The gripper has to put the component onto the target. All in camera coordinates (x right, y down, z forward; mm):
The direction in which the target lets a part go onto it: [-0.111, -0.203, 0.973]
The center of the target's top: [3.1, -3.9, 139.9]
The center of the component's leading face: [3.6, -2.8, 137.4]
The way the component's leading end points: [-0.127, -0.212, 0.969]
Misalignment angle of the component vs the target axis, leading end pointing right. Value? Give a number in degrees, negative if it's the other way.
-1
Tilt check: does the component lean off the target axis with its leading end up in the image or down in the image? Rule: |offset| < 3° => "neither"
neither
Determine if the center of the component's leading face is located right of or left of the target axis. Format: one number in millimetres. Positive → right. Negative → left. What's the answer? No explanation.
0.2
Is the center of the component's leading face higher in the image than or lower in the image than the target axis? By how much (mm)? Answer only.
Lower, 0.6 mm
